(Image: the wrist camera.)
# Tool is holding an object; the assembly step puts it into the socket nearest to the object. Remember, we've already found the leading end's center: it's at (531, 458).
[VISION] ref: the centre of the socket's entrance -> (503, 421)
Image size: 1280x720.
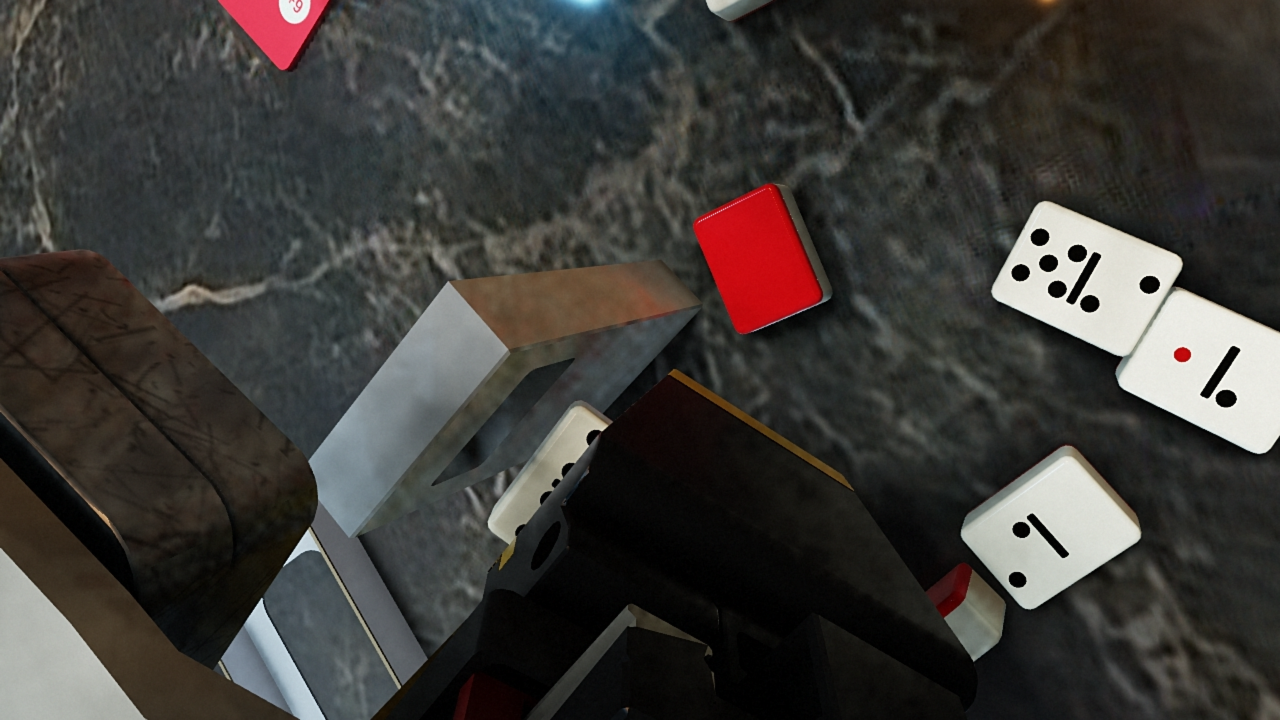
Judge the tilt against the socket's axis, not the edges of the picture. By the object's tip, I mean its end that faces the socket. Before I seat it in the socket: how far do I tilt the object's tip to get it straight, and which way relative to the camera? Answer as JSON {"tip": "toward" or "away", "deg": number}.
{"tip": "away", "deg": 14}
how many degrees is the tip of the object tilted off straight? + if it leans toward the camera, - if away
+14°
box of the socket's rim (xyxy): [427, 356, 577, 488]
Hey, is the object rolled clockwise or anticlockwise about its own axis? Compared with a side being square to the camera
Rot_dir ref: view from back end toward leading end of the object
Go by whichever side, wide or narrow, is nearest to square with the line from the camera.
anticlockwise
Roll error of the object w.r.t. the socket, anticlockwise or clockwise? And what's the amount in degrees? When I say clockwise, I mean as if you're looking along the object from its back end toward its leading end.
clockwise, 22 deg
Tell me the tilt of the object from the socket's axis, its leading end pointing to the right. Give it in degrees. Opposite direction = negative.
-13
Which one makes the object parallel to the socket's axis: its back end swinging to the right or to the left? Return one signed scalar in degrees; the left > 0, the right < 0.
13
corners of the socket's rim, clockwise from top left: (530, 369), (577, 356), (480, 466), (427, 488)
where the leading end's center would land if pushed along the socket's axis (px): (501, 423)
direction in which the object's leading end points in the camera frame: [-0.80, -0.60, -0.08]
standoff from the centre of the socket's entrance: 9.0 mm
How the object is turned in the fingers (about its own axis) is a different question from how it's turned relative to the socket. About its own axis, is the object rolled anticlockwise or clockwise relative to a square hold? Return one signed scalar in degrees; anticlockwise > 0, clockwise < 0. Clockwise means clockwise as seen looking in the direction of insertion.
-22
